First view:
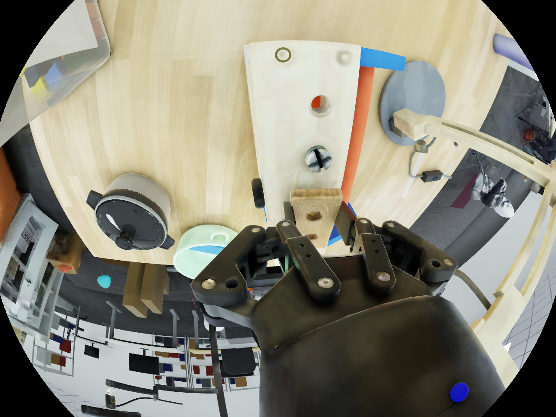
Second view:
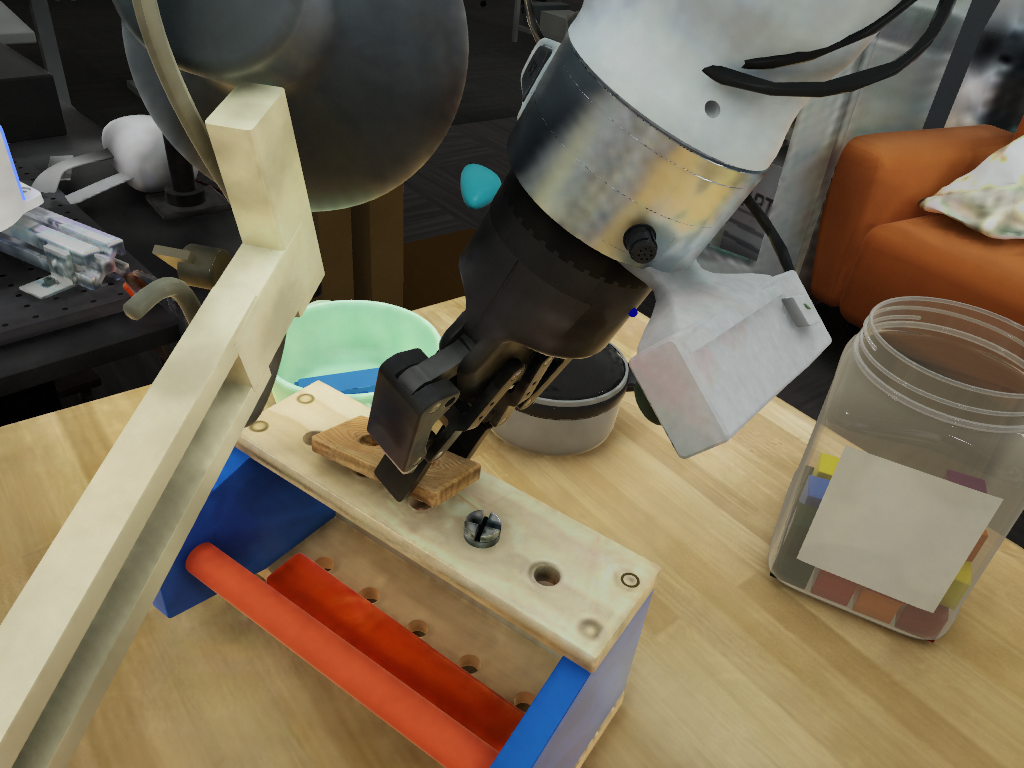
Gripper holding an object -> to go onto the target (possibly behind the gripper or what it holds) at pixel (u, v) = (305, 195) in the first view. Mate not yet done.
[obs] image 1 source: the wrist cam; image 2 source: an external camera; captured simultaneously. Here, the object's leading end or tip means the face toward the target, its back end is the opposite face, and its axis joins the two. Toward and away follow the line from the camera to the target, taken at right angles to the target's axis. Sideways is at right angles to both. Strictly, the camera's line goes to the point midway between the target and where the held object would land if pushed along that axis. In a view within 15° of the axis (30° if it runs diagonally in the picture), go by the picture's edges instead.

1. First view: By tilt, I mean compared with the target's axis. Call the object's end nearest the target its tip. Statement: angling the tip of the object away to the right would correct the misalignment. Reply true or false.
false
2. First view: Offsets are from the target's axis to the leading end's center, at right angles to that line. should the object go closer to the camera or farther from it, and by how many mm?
closer to the camera, 23.6 mm
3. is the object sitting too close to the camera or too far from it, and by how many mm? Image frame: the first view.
too far from the camera, 23.6 mm
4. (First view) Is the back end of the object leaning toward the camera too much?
No
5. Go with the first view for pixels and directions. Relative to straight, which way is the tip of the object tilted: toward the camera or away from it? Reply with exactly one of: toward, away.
toward
